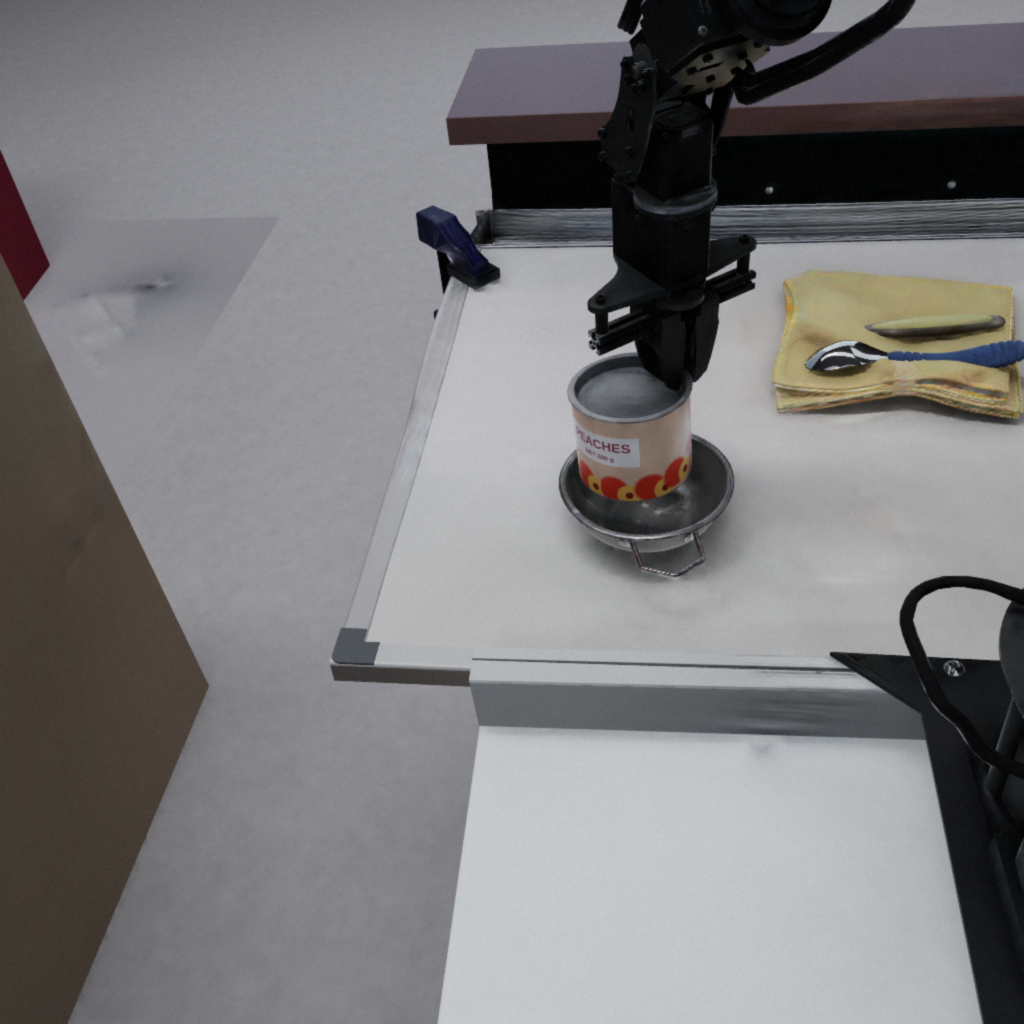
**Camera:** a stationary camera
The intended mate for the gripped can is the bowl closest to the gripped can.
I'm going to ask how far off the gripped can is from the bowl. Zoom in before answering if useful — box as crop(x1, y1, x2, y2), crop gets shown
crop(510, 310, 810, 610)
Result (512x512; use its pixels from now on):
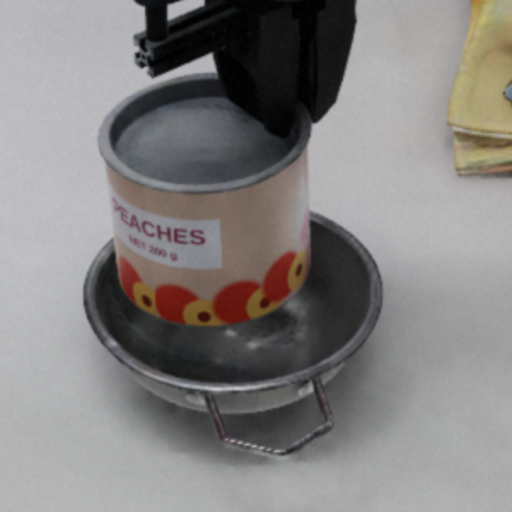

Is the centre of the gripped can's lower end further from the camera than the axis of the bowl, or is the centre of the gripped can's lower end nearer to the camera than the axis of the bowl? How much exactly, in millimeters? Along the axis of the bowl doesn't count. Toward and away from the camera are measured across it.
further, 6.9 mm

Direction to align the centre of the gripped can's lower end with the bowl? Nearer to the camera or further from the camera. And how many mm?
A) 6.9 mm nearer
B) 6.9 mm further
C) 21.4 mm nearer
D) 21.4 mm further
A
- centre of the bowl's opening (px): (231, 288)
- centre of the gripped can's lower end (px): (213, 266)
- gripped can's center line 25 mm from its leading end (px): (209, 206)
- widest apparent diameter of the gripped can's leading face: 192 px
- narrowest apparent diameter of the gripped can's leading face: 118 px
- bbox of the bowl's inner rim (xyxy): [97, 202, 367, 380]
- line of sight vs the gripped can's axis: 51.4 degrees
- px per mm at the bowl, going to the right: 3.0
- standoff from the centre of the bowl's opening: 3.6 mm
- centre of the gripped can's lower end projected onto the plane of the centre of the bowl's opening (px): (213, 274)
